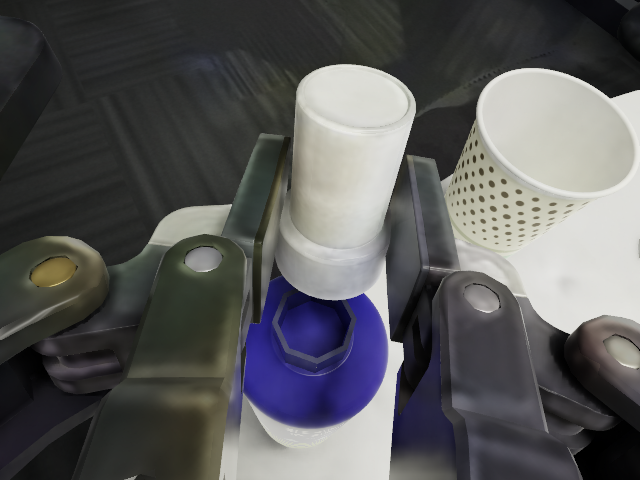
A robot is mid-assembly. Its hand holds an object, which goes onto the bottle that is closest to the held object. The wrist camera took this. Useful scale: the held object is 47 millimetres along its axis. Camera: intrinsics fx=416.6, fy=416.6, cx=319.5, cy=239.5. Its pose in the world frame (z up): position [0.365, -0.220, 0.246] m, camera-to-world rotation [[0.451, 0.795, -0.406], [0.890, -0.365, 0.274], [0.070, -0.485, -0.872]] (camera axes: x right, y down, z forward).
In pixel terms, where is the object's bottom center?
[329, 253]
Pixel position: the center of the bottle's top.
[314, 320]
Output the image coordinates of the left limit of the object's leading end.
[276, 243]
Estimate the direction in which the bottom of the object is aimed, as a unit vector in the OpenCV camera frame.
[-0.09, 0.62, 0.78]
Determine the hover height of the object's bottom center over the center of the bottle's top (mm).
13 mm
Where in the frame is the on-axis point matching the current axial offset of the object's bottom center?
[317, 303]
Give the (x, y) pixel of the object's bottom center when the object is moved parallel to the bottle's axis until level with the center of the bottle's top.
[325, 274]
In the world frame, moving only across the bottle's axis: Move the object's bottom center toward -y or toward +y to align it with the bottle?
-y
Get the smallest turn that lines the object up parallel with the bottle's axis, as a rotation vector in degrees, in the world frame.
[5, 8, 0]
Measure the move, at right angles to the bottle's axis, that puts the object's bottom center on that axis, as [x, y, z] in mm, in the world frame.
[11.0, -9.1, 0.0]
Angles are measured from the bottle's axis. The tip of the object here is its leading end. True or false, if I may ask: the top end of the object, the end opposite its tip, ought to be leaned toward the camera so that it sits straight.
True
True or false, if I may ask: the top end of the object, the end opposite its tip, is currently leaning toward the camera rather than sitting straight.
False
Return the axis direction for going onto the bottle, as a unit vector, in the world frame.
[0.00, 0.00, -1.00]
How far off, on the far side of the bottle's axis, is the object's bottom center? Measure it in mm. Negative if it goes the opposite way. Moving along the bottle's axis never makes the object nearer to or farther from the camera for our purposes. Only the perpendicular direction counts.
14
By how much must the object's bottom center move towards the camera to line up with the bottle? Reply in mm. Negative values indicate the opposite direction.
14
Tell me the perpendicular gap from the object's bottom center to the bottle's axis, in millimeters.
14 mm
